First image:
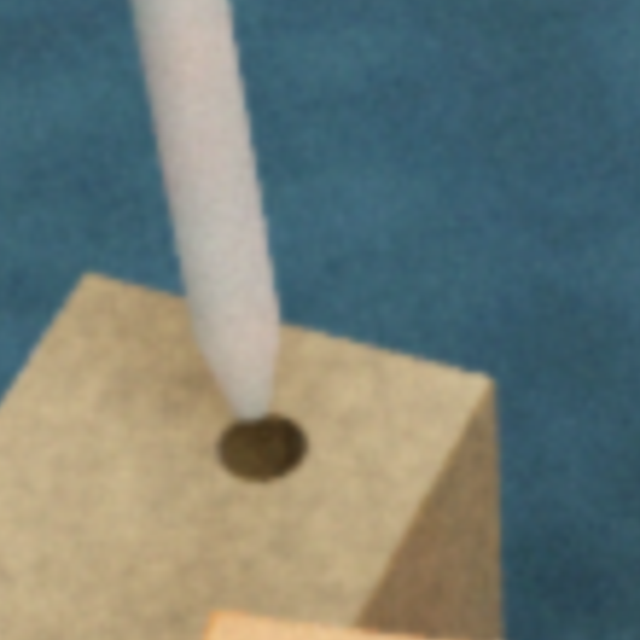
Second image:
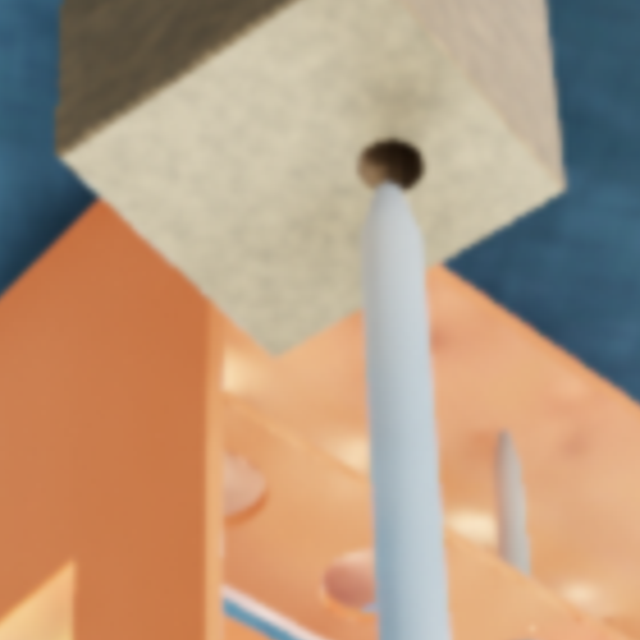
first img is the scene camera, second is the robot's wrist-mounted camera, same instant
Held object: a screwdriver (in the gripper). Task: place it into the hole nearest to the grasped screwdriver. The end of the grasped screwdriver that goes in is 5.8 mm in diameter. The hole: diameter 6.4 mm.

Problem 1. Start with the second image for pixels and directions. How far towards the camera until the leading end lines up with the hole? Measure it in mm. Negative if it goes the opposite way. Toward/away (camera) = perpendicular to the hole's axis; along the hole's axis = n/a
-0.3
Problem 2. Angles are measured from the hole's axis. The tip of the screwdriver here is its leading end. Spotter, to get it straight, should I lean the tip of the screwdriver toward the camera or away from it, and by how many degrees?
Toward the camera, 6°
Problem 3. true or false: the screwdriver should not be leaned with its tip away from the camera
true
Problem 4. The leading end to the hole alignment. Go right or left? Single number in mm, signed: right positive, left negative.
0.4
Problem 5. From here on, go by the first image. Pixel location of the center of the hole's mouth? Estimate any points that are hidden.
(262, 447)
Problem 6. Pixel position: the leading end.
(250, 407)
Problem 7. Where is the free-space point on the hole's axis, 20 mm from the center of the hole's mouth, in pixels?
(237, 236)
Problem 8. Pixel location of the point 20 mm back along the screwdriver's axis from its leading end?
(209, 172)
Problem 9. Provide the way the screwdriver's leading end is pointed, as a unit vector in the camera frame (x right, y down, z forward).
[0.19, 0.63, 0.75]
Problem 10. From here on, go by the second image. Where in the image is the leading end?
(388, 194)
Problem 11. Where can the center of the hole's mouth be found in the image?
(390, 166)
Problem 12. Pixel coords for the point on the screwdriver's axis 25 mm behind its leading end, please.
(398, 367)
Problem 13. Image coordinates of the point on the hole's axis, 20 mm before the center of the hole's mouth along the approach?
(398, 318)
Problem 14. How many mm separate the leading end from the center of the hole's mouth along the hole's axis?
4.0 mm
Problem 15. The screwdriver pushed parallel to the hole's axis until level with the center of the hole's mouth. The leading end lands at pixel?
(386, 164)
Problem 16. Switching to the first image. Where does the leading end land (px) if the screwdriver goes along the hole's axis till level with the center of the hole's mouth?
(255, 447)
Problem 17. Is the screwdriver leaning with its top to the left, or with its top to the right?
Top to the left
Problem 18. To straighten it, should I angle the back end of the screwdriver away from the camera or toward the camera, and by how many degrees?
Toward the camera, 5 degrees
